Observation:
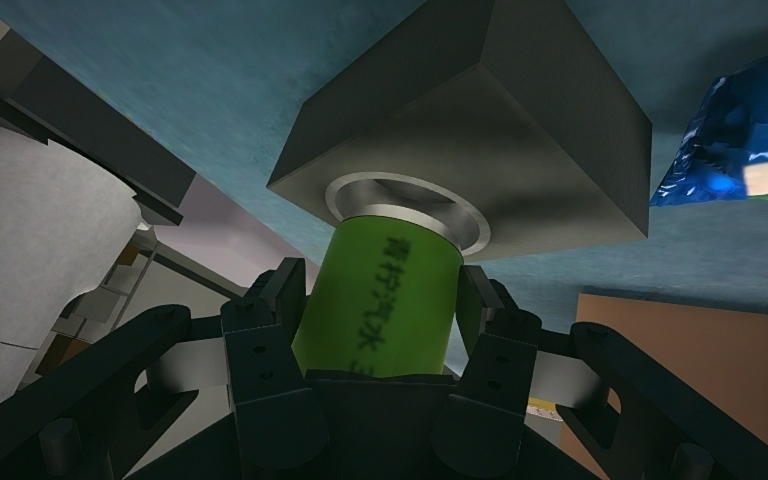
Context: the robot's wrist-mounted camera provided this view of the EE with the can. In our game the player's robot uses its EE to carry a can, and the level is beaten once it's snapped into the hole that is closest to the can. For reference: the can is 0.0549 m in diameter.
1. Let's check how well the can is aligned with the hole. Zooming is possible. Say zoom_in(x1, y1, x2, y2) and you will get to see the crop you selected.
zoom_in(260, 160, 540, 440)
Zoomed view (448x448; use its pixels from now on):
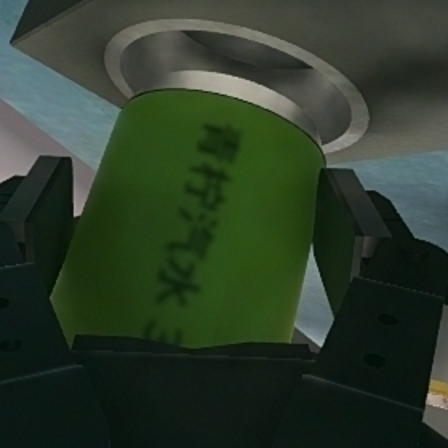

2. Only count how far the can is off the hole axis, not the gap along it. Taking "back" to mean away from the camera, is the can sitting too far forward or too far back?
too far back

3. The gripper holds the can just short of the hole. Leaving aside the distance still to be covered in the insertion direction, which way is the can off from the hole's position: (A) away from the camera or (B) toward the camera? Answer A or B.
A

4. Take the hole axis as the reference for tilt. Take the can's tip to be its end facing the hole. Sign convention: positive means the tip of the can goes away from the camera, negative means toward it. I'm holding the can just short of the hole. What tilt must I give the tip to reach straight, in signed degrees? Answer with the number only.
-3

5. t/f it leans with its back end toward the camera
true
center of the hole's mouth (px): (232, 97)
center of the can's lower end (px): (227, 122)
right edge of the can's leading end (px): (318, 149)
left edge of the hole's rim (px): (119, 65)
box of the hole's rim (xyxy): [119, 29, 351, 149]
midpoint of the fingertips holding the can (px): (194, 205)
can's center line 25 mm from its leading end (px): (202, 210)
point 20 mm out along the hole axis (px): (211, 170)
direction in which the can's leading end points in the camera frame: [0.27, -0.86, 0.43]
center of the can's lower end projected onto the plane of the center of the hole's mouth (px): (230, 114)
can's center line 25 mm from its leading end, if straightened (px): (202, 211)
